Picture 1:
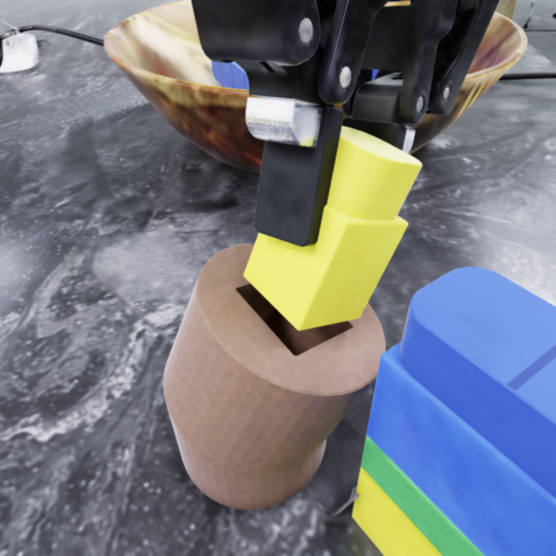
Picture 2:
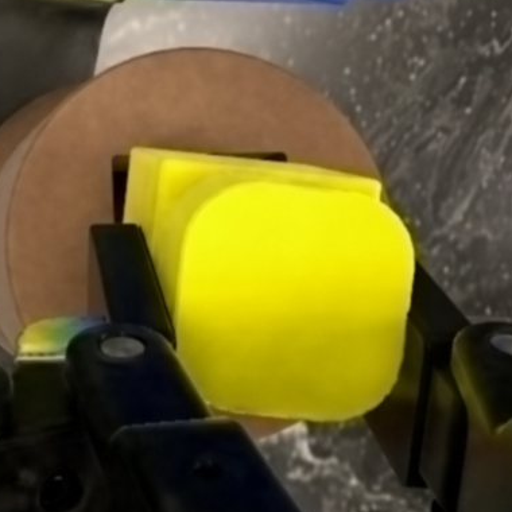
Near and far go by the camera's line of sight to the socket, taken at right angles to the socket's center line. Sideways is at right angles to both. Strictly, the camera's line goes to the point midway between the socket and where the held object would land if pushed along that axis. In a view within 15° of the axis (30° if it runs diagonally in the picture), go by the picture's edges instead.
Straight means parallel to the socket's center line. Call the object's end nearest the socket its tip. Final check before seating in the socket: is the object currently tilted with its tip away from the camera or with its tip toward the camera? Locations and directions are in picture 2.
It is tilted with its tip 7° away from the camera.
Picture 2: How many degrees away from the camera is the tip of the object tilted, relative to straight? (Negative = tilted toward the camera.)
7°
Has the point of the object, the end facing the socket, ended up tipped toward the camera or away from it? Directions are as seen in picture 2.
Away from it
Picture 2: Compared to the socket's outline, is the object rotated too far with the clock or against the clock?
with
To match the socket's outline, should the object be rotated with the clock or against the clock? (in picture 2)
against
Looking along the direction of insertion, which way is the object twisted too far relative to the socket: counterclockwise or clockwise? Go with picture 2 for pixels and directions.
clockwise
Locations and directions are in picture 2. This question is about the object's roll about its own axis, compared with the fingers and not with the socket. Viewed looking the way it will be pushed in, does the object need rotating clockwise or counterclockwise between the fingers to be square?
counterclockwise
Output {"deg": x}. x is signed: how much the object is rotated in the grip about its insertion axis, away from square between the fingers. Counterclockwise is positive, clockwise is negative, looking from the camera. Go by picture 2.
{"deg": -6}
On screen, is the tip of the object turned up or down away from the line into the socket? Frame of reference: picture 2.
up
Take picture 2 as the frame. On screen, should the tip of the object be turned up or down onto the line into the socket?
down
